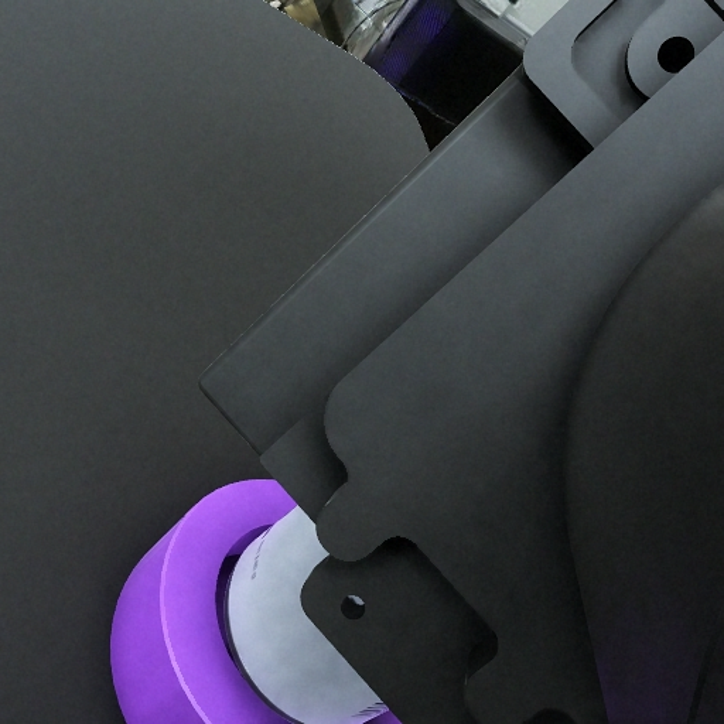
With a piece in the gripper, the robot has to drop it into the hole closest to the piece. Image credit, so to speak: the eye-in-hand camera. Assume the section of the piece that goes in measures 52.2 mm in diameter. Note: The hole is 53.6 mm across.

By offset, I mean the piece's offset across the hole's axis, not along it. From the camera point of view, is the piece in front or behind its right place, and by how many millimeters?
In front, 4 mm
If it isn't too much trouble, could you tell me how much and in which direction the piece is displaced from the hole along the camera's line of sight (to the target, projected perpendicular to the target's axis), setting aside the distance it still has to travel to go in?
4 mm toward the camera
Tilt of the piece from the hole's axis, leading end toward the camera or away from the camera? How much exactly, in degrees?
toward, 1 degree
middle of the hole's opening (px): (305, 615)
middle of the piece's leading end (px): (309, 627)
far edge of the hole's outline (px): (363, 575)
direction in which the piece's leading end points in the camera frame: [-0.61, 0.57, 0.55]
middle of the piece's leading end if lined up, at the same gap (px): (312, 611)
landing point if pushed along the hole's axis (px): (302, 632)
